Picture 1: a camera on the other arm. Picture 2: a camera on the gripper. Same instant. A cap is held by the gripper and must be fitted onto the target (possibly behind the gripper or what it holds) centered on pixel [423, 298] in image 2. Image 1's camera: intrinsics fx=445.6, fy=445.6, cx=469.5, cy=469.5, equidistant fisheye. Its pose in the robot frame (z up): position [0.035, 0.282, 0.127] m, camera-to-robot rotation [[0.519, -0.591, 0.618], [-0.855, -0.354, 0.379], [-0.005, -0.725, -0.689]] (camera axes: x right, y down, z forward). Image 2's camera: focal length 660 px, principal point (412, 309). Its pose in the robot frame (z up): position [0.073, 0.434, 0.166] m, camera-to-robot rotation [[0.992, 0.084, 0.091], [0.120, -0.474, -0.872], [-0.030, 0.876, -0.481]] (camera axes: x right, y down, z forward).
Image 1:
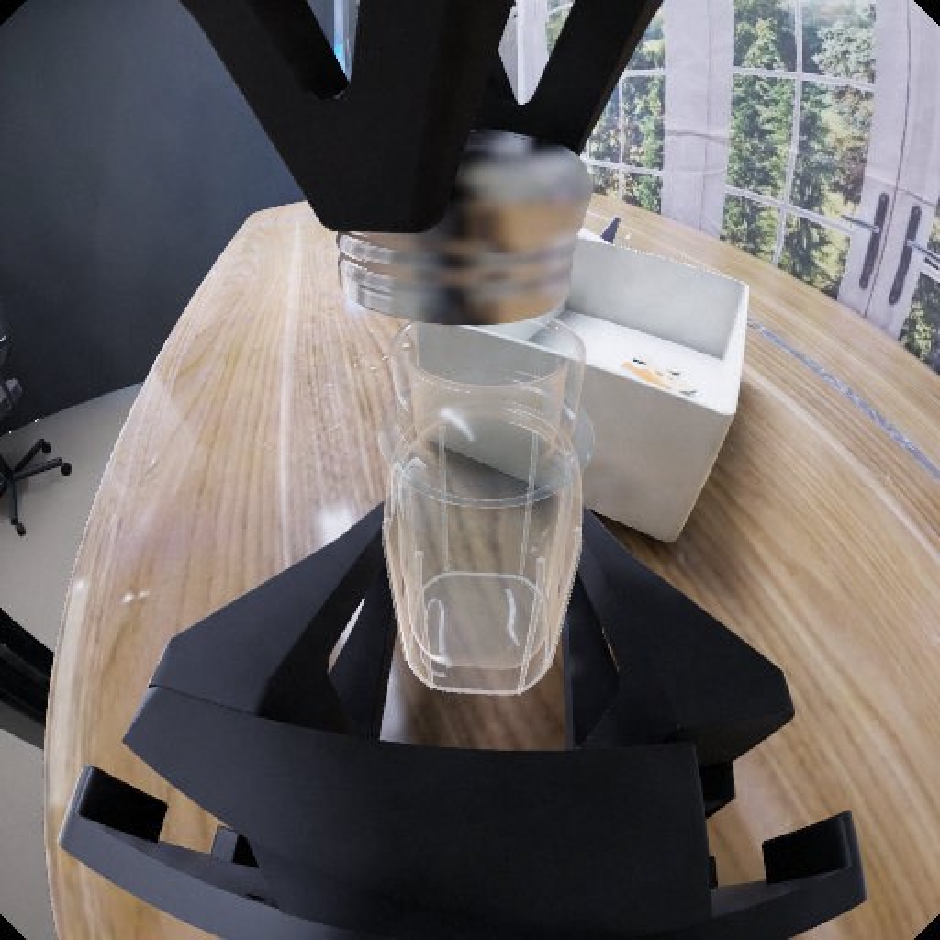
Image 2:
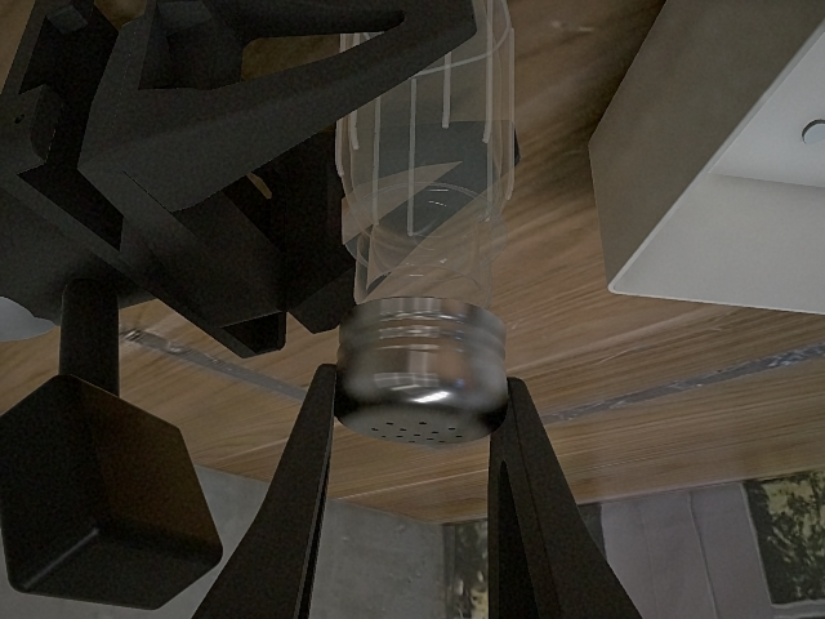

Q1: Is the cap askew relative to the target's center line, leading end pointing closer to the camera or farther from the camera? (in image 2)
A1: closer
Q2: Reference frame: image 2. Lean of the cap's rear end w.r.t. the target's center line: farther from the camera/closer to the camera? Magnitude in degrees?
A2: farther, 5.5°
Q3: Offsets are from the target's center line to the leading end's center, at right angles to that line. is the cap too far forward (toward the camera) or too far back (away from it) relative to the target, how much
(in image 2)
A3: too far forward, 5.5 mm
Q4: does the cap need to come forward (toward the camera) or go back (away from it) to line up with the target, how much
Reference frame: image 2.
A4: back, 5.5 mm
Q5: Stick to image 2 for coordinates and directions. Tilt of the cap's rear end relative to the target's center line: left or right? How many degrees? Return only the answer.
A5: left, 1.5°
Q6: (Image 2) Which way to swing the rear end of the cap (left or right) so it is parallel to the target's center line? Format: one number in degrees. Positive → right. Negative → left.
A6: 1.5
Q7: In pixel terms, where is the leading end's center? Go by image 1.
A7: (454, 272)
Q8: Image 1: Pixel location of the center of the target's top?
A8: (488, 341)
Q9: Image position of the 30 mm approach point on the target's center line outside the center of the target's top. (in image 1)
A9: (491, 140)
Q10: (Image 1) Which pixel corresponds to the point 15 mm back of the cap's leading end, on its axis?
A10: (461, 173)
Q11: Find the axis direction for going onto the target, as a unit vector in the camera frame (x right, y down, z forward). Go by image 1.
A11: [0.00, 0.73, 0.69]
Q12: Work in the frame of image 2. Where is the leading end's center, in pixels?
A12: (422, 329)
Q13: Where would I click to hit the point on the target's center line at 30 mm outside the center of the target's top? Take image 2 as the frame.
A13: (419, 432)
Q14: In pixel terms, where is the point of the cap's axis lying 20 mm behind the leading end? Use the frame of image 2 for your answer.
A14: (417, 428)
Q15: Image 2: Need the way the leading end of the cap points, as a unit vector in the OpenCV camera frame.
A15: [0.06, -0.92, 0.39]
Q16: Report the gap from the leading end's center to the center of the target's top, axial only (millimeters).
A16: 10.4 mm
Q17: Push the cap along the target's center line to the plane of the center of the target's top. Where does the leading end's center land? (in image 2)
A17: (423, 285)
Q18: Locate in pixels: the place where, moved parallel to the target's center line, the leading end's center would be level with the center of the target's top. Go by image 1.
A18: (456, 335)
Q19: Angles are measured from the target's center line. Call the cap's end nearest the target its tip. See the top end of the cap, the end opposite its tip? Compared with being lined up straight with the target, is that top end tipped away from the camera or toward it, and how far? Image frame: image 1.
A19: Toward the camera, 3.6 degrees.
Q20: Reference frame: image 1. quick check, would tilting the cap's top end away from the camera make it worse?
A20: no
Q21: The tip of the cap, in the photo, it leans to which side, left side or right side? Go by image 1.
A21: left
